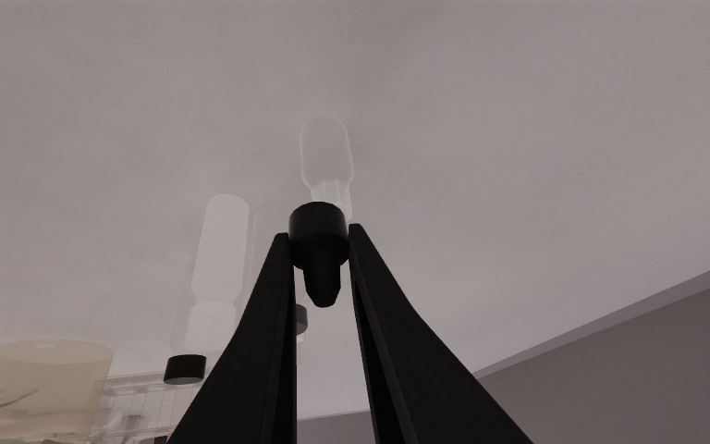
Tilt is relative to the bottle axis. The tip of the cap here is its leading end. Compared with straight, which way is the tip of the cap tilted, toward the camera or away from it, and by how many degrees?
Away from the camera, 9°

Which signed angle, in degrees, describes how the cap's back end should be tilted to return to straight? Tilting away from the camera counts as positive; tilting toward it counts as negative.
+9°

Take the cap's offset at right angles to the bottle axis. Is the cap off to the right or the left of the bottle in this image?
The left

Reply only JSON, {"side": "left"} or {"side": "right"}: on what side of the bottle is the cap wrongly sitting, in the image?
{"side": "left"}

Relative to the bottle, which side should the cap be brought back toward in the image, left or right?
Right

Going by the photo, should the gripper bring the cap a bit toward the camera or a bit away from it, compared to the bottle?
A bit away from the camera, 2 mm.
